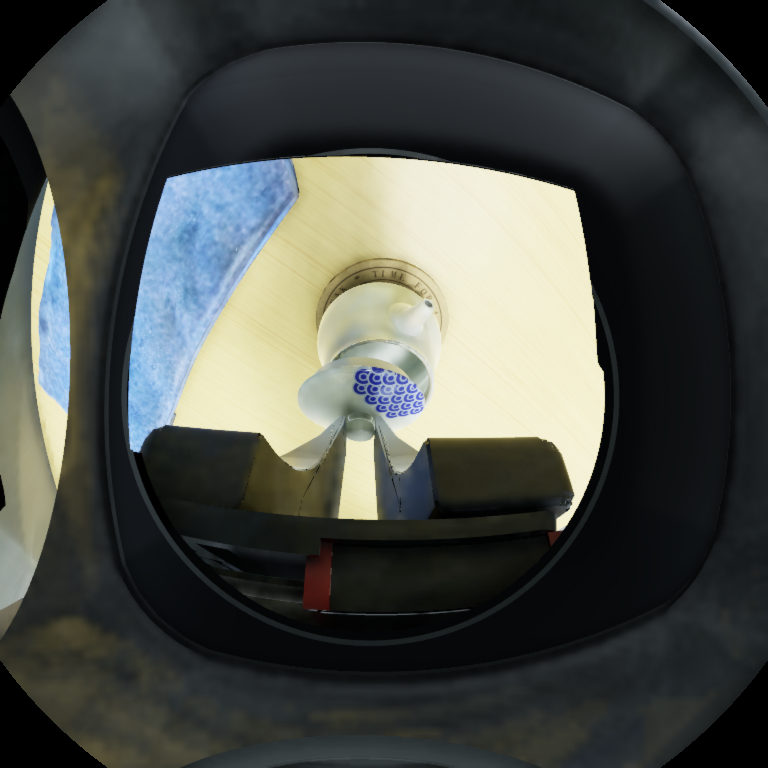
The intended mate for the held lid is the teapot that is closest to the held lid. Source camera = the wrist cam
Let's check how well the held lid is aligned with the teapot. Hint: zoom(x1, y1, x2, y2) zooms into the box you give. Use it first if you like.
zoom(250, 270, 460, 480)
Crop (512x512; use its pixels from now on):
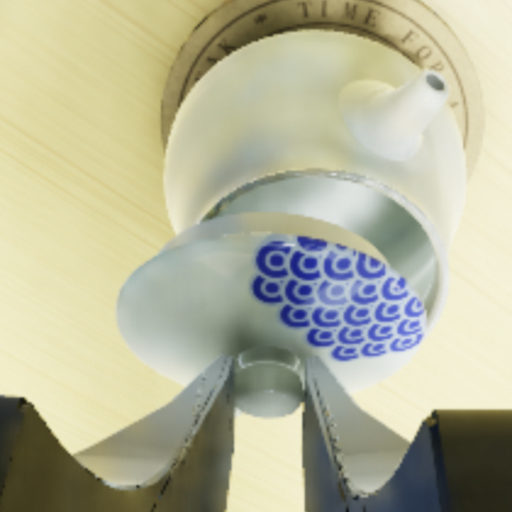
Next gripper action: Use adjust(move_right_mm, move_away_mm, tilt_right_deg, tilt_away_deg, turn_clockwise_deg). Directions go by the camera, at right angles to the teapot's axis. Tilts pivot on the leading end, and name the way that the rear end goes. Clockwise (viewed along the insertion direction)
adjust(9.5, 9.3, 0, -18, 0)
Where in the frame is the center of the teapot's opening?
(315, 289)
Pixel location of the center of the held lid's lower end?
(272, 286)
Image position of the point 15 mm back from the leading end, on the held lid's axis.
(269, 348)
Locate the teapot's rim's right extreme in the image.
(440, 293)
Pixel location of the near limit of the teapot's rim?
(321, 177)
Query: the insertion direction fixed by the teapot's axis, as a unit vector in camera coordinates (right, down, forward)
[-0.01, -0.60, 0.80]
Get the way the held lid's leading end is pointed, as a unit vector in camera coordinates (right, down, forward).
[0.00, -0.82, 0.58]
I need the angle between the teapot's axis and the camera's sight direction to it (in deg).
37.3
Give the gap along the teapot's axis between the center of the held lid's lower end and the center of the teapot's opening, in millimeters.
11.8
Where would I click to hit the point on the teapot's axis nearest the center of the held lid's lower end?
(315, 321)
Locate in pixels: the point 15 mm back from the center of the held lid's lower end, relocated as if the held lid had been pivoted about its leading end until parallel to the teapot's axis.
(269, 332)
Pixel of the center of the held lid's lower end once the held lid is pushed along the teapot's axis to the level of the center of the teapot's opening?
(274, 254)
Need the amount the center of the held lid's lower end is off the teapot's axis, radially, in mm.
13.3
